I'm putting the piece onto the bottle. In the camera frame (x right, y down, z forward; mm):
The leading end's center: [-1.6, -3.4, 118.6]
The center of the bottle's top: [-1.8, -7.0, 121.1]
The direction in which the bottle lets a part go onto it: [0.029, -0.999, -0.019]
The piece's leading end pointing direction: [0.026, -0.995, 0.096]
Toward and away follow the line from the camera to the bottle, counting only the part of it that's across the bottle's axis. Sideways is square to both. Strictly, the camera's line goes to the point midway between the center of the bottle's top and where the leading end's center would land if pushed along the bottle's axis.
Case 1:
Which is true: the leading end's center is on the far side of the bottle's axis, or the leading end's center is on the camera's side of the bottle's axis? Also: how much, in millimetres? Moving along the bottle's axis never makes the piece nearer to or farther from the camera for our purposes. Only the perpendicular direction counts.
3 mm to the camera's side

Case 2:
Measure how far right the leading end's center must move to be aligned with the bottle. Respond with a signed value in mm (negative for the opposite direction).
0

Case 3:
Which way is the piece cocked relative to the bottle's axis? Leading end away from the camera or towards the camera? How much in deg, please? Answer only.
7° away
